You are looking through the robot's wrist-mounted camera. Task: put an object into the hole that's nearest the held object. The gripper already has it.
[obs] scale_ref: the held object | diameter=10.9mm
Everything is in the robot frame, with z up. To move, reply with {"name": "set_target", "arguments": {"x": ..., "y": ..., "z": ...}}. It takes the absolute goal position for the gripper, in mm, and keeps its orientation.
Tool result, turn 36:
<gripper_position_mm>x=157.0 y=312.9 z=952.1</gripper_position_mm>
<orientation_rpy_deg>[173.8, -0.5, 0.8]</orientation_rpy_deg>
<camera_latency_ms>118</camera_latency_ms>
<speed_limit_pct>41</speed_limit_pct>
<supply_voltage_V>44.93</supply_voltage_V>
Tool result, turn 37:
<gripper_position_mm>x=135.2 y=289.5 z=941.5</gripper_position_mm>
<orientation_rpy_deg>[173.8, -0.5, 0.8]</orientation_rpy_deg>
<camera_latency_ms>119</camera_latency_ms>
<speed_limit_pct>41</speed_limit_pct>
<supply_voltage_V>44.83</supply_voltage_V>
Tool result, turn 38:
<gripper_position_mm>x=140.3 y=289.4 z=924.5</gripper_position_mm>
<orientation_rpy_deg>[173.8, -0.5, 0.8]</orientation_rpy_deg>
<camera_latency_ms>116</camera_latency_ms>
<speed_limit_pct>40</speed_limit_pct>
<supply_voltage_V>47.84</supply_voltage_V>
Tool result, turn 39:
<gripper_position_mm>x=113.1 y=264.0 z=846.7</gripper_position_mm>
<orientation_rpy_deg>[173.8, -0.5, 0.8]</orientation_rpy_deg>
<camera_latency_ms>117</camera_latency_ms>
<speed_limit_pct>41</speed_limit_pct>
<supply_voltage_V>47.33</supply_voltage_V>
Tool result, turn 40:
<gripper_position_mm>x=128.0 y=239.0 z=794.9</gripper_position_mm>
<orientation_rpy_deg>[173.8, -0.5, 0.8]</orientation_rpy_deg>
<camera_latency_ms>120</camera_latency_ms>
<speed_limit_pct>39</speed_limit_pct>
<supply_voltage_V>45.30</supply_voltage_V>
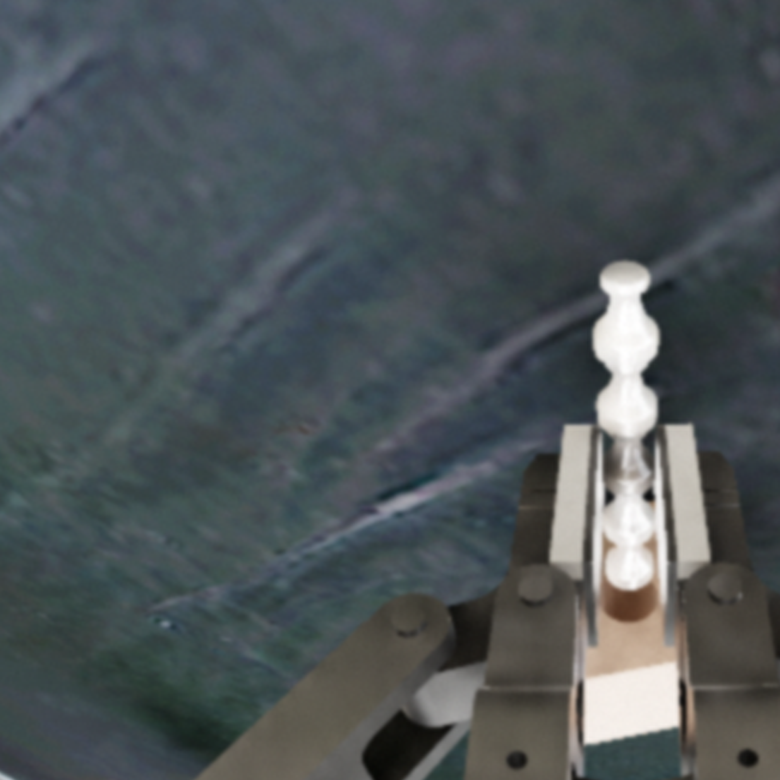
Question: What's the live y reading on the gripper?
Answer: 239.0
